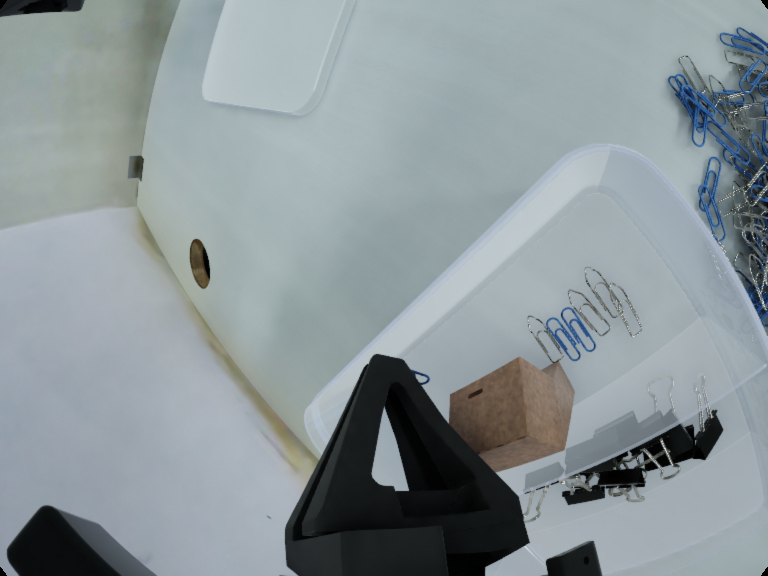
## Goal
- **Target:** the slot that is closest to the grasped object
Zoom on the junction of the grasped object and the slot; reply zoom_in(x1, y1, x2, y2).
zoom_in(400, 320, 510, 430)
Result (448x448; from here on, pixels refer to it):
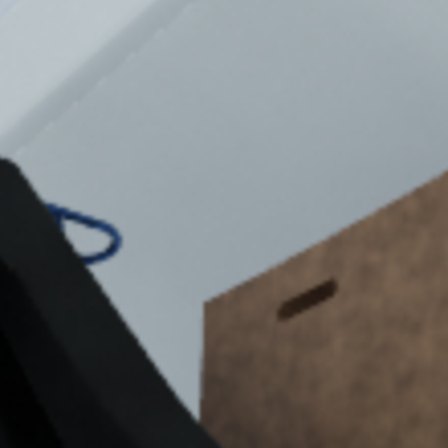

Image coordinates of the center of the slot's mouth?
(306, 300)

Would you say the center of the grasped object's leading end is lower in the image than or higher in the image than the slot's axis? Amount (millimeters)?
lower, 5 mm

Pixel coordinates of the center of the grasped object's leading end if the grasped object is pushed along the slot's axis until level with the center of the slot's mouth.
(246, 314)

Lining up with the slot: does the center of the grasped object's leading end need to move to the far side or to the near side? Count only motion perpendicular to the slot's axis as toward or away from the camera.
near side

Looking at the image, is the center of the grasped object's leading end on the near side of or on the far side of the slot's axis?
far side

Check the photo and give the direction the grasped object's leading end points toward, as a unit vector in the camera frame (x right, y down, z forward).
[0.90, 0.37, 0.21]

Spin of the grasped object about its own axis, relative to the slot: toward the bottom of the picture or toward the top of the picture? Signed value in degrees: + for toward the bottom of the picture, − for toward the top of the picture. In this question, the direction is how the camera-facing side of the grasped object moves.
-7

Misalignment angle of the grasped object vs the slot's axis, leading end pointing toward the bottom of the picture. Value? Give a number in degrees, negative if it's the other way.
-8

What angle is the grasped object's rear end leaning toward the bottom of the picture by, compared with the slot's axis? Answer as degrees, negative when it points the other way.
8

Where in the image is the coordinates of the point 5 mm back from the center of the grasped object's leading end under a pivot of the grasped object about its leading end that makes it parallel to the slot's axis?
(81, 234)

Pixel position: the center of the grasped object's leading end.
(116, 251)

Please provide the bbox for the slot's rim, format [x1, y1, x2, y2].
[277, 279, 337, 320]
